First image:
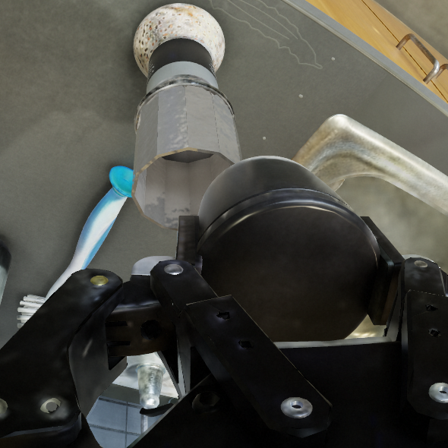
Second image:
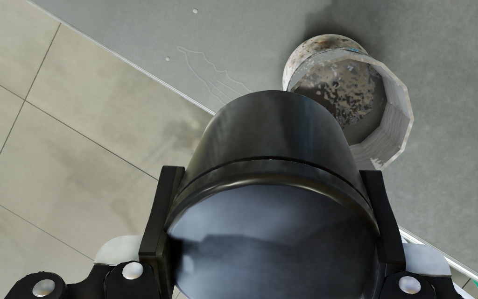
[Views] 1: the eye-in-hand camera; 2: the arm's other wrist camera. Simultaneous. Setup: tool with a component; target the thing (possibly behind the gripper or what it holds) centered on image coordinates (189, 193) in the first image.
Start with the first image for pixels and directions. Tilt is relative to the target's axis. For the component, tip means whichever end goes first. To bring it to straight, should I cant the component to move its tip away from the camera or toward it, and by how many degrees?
Tip toward the camera, 21°

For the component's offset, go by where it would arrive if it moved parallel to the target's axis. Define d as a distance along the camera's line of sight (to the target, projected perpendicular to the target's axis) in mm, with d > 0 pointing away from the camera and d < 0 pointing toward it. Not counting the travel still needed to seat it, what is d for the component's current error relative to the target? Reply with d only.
-3

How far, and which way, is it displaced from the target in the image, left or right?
28 mm right
